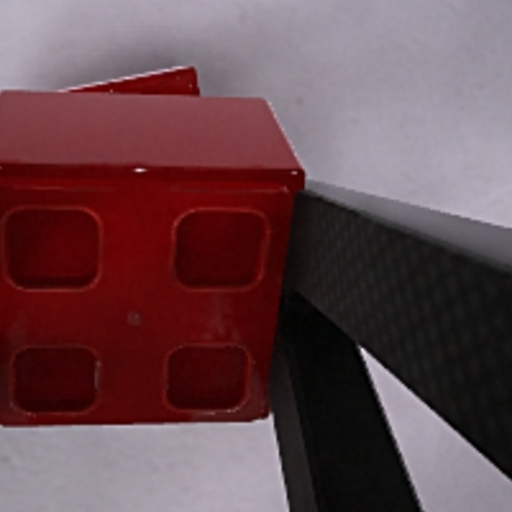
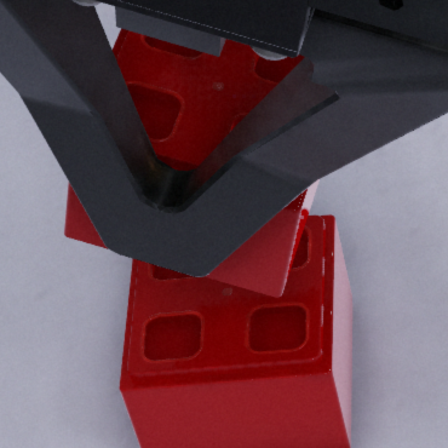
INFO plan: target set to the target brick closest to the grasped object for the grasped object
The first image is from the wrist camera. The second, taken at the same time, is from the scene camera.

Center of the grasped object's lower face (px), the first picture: (132, 212)
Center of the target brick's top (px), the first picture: (116, 185)
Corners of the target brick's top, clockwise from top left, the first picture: (1, 112), (190, 75), (224, 254), (44, 293)
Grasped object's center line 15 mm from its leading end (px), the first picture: (133, 282)
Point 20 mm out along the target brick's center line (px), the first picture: (117, 212)
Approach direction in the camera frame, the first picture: [-0.11, -0.13, 0.98]
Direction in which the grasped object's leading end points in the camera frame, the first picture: [-0.09, -0.43, 0.90]
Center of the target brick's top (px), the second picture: (227, 291)
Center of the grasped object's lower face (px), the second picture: (202, 185)
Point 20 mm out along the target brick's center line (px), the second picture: (200, 198)
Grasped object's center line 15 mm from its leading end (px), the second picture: (213, 115)
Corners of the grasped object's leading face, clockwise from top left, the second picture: (128, 78), (333, 136), (280, 299), (62, 236)
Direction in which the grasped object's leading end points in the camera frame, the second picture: [-0.13, 0.61, 0.78]
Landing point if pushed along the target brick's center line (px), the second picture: (229, 281)
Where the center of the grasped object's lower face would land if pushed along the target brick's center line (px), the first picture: (128, 184)
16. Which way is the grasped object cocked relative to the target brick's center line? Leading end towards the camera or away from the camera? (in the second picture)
Away
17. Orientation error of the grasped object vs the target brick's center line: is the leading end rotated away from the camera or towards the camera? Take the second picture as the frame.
Away
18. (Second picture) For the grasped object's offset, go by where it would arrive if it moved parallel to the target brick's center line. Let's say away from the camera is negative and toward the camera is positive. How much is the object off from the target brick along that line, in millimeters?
-1.7 mm
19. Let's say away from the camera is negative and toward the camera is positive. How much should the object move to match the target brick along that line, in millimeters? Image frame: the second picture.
+1.7 mm
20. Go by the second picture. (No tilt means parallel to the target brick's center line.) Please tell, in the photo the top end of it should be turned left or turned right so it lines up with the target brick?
left
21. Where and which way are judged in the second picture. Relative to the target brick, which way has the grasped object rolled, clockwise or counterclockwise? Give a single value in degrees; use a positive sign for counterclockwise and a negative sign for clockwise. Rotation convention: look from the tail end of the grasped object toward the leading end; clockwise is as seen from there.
-13
